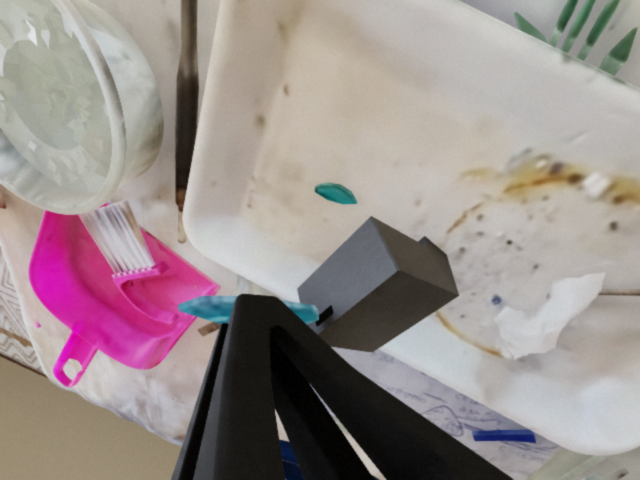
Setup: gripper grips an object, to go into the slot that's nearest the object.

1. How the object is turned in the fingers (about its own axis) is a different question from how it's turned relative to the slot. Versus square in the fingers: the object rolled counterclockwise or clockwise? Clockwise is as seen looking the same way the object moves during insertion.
counterclockwise
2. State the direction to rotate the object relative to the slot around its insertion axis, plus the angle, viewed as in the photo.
clockwise, 21°
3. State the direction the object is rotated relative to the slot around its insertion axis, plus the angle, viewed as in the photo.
counterclockwise, 21°
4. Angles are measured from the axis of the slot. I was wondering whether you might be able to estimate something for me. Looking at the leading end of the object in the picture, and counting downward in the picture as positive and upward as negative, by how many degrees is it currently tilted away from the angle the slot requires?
-6°
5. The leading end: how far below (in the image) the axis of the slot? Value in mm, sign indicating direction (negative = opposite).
+0.4
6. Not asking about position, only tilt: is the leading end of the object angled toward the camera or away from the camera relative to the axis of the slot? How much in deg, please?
1 degree away
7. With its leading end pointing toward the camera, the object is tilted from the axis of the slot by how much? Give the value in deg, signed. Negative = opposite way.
-1
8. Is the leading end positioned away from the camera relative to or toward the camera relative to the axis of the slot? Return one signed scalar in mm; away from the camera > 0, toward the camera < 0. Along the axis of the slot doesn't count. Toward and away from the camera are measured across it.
-0.2
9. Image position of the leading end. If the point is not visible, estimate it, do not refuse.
[318, 315]
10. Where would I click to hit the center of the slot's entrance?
[323, 316]
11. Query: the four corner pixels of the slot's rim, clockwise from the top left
[314, 318], [331, 304], [333, 313], [316, 327]
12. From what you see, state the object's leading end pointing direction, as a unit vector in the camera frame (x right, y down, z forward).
[0.77, 0.22, 0.60]
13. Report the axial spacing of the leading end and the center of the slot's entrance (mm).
3.0
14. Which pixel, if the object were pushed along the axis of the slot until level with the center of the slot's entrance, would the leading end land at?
[324, 317]
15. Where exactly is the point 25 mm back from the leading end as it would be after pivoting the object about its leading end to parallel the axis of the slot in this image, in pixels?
[262, 303]
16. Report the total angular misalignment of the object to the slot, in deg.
6
